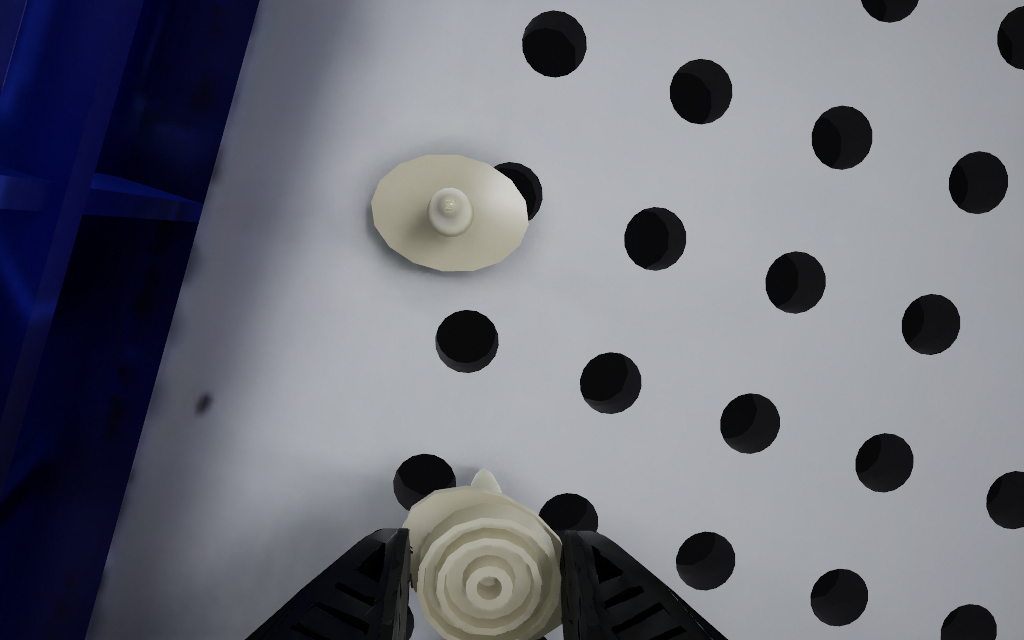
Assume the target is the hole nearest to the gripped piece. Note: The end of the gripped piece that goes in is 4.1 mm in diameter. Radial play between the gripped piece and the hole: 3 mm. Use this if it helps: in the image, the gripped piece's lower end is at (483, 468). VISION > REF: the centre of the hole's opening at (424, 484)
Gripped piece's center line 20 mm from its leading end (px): (485, 520)
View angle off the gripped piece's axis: 21 degrees
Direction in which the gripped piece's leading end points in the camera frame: [-0.05, -0.19, 0.98]
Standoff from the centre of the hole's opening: 2.4 mm
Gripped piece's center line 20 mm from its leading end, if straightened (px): (488, 507)
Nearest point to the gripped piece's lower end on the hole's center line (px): (424, 488)
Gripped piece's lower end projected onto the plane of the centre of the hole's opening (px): (482, 464)

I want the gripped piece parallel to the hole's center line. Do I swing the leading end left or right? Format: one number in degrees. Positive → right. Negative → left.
-1

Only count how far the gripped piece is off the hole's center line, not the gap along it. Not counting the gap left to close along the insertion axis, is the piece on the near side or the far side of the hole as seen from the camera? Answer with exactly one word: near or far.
near

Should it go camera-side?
No.

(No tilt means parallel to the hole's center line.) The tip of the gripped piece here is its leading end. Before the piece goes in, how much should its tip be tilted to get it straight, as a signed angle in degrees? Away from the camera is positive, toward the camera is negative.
+5°
